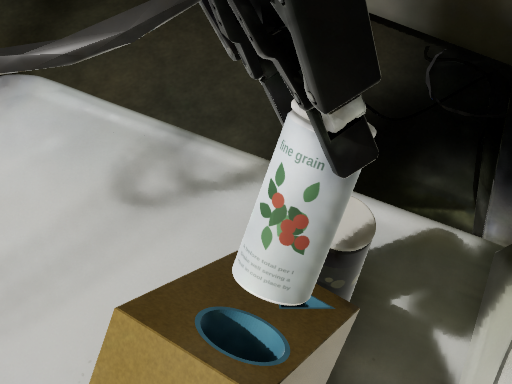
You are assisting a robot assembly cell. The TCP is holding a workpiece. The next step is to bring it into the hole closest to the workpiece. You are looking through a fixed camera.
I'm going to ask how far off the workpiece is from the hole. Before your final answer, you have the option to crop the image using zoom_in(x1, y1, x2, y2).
zoom_in(140, 74, 450, 384)
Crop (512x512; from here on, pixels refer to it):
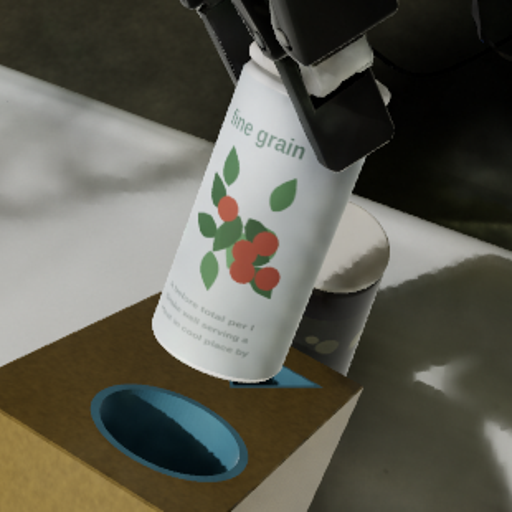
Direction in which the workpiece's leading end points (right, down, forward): [-0.34, 0.89, 0.30]
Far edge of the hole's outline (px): (183, 399)
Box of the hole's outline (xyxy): [100, 389, 239, 475]
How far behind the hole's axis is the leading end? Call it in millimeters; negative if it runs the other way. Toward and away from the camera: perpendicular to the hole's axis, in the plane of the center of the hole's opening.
+18.4
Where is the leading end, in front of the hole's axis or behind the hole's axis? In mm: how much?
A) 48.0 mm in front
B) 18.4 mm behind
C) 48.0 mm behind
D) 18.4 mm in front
B
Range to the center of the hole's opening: 36.2 cm
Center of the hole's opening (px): (170, 430)
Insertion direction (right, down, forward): [-0.34, 0.89, 0.30]
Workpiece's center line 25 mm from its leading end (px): (243, 276)
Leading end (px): (214, 348)
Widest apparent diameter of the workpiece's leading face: 134 px
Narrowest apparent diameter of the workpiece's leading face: 54 px
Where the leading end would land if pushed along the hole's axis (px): (190, 407)
